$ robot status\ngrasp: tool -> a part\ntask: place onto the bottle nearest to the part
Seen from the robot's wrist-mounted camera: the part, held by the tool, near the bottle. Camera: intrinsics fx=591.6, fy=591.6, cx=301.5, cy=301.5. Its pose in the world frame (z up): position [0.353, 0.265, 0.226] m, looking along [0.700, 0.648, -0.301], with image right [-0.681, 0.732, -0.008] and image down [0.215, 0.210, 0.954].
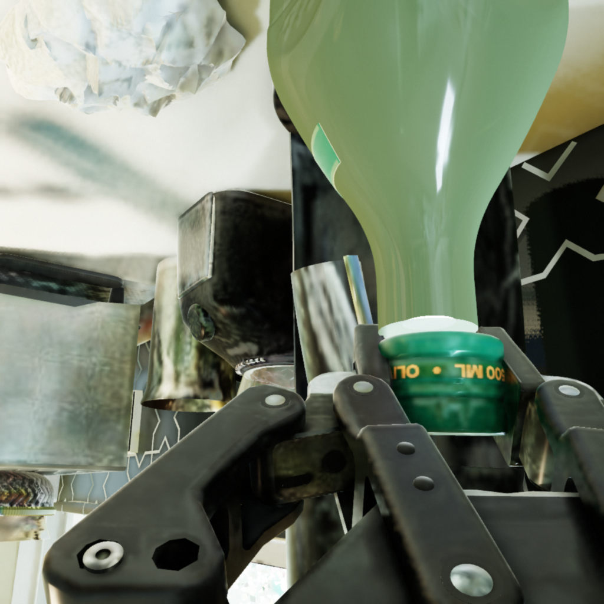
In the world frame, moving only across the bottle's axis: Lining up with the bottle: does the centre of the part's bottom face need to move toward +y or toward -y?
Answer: -y
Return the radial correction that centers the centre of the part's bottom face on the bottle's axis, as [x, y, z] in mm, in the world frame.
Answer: [2.3, -1.6, 0.0]
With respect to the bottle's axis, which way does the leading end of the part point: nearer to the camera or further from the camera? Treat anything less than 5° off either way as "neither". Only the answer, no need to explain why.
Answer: neither
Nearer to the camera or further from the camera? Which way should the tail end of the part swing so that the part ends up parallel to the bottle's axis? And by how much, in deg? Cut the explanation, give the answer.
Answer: Nearer, 4°
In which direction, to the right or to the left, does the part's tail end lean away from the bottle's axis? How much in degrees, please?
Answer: Left, 2°
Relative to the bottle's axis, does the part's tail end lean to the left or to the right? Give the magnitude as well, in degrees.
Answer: Left, 2°
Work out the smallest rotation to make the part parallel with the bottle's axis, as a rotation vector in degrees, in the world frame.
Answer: [2, -4, 0]
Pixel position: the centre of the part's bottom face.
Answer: (439, 341)
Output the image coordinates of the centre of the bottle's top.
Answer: (427, 331)
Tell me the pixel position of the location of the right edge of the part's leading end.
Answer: (503, 340)
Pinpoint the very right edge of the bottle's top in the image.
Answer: (478, 328)
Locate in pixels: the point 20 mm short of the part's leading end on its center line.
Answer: (441, 421)
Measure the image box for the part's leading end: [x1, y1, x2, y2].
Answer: [377, 330, 502, 350]
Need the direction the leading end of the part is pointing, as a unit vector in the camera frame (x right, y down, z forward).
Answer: [0.02, -0.97, 0.23]
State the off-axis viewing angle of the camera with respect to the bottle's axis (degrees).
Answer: 76°
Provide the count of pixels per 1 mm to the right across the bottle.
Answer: 4.0
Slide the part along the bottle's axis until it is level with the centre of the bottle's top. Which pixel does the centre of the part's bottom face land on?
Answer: (438, 330)
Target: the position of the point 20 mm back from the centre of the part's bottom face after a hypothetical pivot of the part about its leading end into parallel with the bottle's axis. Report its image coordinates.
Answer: (444, 420)
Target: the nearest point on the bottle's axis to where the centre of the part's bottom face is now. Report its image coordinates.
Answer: (428, 341)
